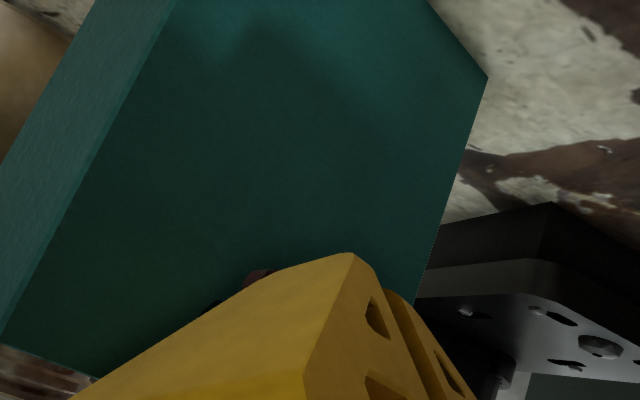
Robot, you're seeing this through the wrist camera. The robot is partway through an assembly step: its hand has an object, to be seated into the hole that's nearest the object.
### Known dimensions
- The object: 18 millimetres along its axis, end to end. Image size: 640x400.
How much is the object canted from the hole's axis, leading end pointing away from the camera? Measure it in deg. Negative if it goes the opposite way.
-7
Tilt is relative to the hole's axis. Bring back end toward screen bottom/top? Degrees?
Toward screen bottom, 10°
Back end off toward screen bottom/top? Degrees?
Toward screen top, 10°
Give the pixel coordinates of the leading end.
[259, 299]
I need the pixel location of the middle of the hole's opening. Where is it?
[222, 333]
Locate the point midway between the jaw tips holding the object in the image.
[325, 283]
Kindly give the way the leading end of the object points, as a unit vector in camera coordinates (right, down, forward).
[-0.80, 0.11, 0.59]
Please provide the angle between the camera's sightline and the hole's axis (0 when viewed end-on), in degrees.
38°
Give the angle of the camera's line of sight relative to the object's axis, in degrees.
48°
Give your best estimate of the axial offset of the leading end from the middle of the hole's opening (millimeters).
5.9 mm
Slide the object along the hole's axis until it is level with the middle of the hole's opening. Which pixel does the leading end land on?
[234, 294]
